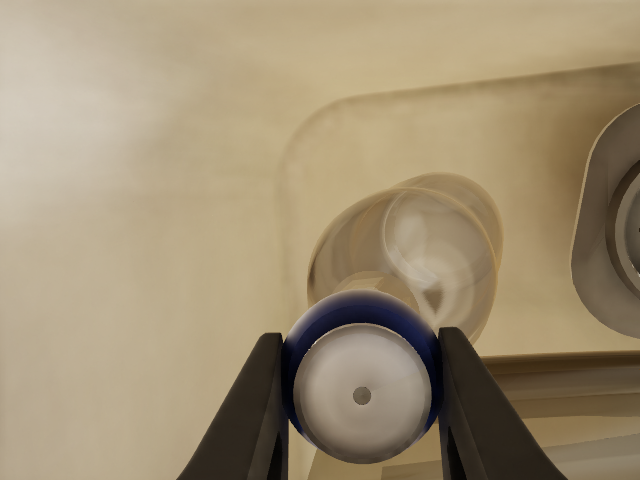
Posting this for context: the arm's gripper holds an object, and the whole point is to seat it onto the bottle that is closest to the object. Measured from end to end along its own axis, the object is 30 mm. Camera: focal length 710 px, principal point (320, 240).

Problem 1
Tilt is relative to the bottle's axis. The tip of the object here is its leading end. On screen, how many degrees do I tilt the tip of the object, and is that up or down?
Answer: 10°, up

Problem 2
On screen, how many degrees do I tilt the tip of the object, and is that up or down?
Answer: 10°, up

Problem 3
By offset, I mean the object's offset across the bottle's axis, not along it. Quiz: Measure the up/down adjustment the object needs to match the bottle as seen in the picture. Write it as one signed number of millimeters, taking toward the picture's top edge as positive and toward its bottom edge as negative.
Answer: -5.9 mm

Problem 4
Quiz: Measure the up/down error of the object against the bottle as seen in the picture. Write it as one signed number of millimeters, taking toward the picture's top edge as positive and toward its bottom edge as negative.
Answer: +5.9 mm

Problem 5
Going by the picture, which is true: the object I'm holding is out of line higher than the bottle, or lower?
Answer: higher

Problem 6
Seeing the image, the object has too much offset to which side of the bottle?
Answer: The right

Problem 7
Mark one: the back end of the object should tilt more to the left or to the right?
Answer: left

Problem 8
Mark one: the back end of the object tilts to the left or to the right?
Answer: right

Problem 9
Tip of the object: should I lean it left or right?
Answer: Right.
